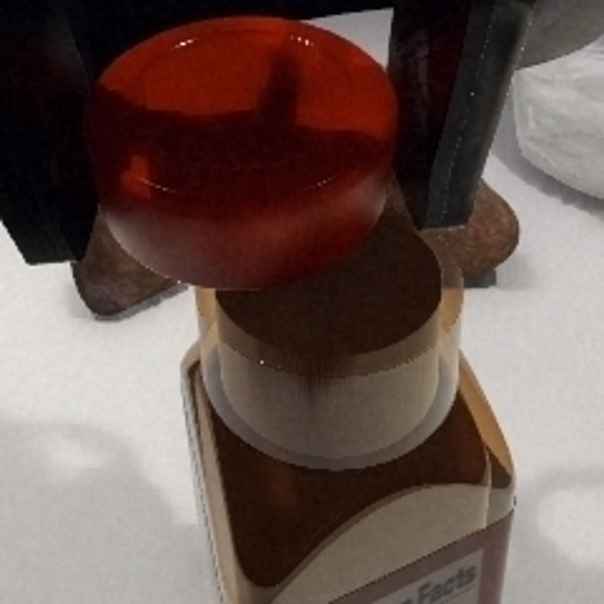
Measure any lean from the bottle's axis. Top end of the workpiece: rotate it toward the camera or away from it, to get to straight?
Away
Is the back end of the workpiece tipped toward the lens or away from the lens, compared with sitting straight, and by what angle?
Toward the lens, 18°
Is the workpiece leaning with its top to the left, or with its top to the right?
Top to the right
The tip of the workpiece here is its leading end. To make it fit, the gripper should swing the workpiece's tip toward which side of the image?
Right
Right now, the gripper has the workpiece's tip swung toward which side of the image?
Left
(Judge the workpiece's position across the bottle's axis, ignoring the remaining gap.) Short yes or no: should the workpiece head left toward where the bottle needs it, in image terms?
No
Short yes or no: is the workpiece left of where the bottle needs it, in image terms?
Yes
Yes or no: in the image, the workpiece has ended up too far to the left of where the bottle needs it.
Yes
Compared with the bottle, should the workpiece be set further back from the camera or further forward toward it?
Further forward
